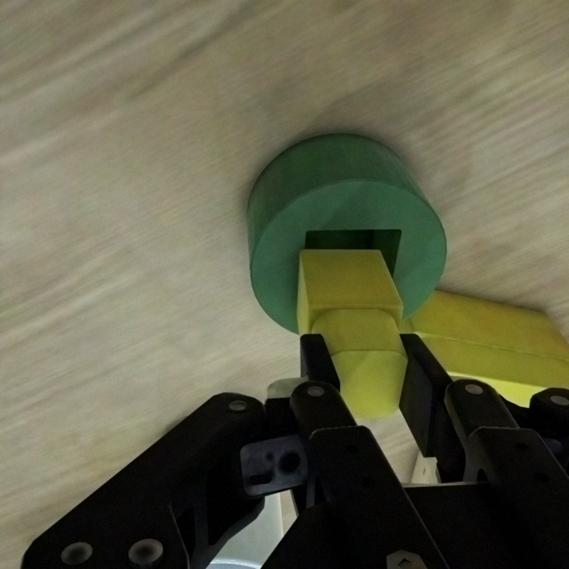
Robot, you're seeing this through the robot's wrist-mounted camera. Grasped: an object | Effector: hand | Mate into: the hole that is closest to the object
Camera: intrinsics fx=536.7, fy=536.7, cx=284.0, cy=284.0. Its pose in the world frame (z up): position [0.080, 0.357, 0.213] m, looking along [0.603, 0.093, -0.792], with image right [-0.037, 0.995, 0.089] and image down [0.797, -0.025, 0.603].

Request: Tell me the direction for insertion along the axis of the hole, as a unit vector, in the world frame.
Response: [0.00, 0.00, -1.00]
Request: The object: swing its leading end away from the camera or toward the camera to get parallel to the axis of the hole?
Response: toward
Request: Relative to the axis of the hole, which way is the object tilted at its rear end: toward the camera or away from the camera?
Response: toward
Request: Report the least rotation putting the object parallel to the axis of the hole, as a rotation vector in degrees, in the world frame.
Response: [-2, 5, 0]
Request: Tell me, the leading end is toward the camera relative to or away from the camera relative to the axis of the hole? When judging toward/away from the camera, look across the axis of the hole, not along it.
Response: away
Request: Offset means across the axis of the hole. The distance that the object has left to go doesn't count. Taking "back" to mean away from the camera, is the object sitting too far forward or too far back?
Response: too far back
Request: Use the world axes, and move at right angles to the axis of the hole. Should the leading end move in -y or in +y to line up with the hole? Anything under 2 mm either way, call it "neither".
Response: +y
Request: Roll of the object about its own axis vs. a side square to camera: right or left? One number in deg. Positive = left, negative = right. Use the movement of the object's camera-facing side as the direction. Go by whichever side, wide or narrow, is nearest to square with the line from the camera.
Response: -16.7
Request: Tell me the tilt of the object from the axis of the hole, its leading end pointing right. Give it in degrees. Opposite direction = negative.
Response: 0.6
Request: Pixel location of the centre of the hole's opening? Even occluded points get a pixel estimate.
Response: [349, 269]
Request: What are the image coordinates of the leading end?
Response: [337, 283]
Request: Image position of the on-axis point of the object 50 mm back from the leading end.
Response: [358, 367]
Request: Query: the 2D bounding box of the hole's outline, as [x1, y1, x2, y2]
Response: [300, 229, 402, 307]
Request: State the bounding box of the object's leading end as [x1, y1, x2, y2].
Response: [296, 248, 381, 315]
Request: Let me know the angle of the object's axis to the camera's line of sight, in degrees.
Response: 33.2 degrees
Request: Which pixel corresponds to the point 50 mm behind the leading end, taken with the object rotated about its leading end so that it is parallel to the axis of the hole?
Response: [363, 376]
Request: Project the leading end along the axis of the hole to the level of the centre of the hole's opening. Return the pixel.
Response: [336, 279]
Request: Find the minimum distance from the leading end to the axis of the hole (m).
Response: 0.0067 m
